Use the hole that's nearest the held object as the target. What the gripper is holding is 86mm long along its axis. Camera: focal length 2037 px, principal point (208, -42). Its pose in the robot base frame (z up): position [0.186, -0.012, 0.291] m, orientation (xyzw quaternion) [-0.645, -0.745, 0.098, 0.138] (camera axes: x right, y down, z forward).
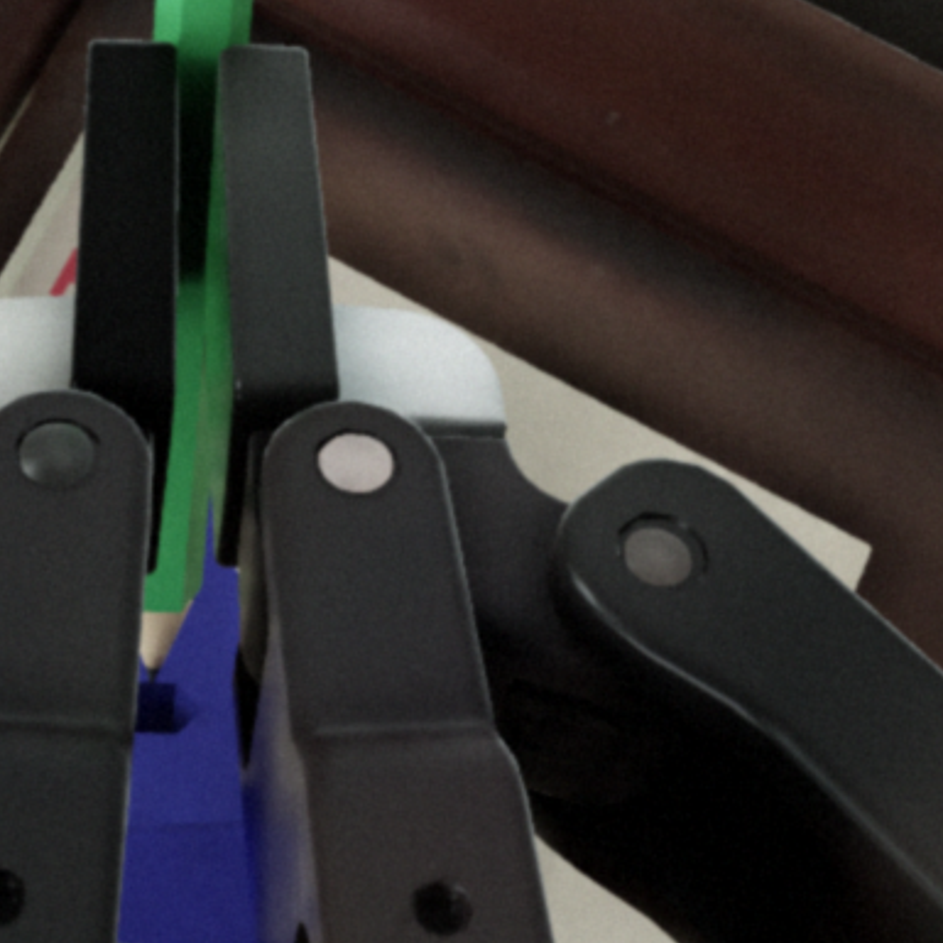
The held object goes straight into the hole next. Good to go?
No. Swing the held object's rear end 7.8° away from the camera, pivoting on its leading end. Then guide it straight in.
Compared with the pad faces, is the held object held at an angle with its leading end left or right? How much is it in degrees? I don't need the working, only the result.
Left, 0.4°
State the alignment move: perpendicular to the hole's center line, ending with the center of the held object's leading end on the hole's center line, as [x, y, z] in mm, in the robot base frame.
[0.1, 0.3, 0.1]
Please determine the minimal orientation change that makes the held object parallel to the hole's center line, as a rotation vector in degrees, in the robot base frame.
[1, -8, 0]
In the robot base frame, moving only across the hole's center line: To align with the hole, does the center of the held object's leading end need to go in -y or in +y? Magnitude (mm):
+y, 0.3 mm
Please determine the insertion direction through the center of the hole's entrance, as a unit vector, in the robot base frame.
[0.83, 0.08, -0.56]
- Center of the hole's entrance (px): (153, 707)
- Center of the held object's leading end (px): (151, 682)
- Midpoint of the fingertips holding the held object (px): (188, 131)
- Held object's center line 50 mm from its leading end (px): (186, 220)
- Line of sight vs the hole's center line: 55.1°
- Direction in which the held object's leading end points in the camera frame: [-0.07, 0.92, 0.38]
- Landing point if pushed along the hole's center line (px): (150, 706)
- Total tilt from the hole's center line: 7.8°
